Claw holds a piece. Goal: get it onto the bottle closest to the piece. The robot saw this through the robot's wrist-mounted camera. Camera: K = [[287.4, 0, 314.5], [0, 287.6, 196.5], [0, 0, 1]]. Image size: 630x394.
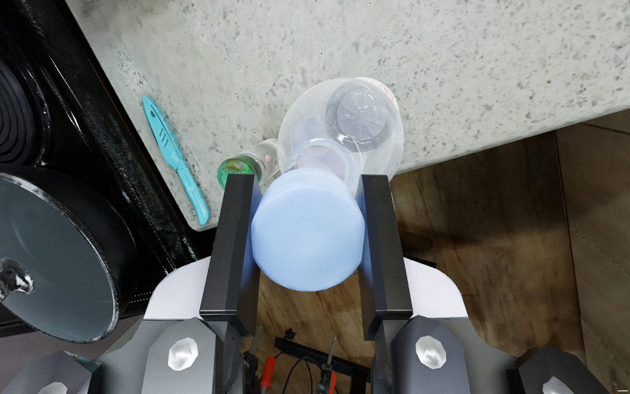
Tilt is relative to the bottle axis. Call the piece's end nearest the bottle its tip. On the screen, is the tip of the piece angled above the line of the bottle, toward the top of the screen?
No

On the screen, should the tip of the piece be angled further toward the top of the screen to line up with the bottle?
Yes

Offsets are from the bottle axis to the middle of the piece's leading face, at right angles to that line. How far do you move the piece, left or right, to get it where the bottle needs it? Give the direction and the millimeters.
6.2 mm left

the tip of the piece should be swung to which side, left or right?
right

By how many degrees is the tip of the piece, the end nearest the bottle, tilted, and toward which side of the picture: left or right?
14° to the left

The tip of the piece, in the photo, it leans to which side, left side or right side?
left
